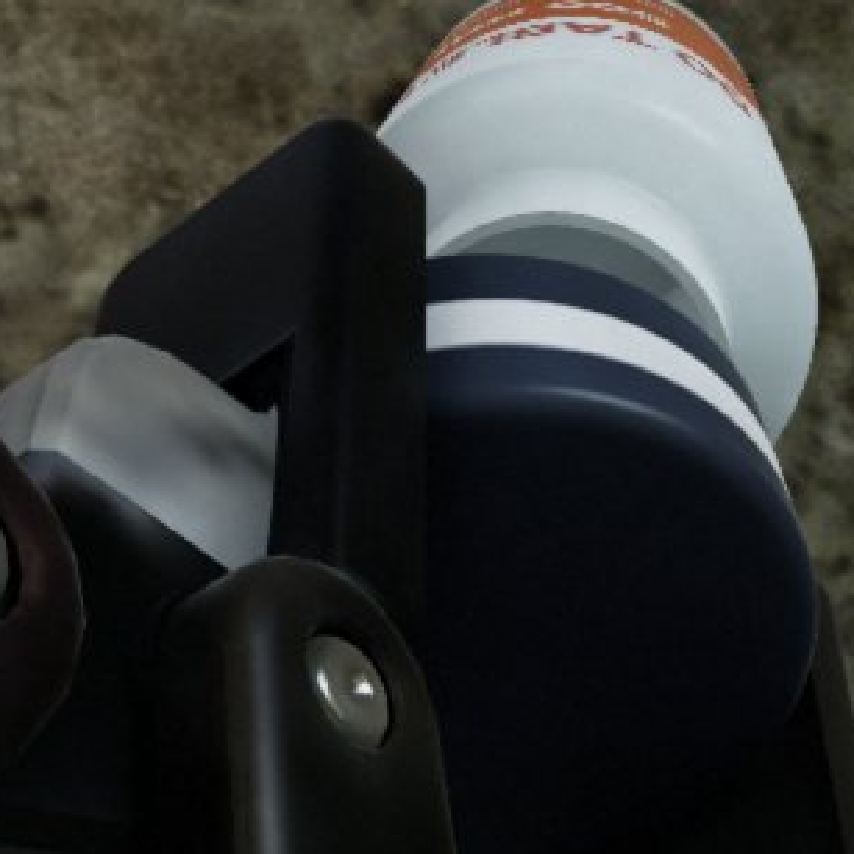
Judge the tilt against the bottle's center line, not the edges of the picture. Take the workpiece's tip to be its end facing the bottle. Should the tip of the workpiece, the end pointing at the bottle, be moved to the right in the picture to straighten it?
Yes
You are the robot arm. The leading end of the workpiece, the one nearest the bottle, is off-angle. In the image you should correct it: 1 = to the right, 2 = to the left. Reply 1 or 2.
1
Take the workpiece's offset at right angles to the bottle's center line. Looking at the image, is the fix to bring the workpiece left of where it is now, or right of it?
The fix is to bring it right.
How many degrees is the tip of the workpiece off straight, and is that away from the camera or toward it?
16°, toward the camera
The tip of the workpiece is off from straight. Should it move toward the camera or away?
away
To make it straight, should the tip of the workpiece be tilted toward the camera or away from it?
The tip should be tilted 16° away from the camera.
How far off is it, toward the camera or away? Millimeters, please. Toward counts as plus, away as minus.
+5.2 mm
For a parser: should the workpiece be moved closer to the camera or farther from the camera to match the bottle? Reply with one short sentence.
It should be moved farther from the camera.
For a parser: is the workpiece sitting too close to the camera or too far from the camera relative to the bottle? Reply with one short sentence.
It is too close to the camera.
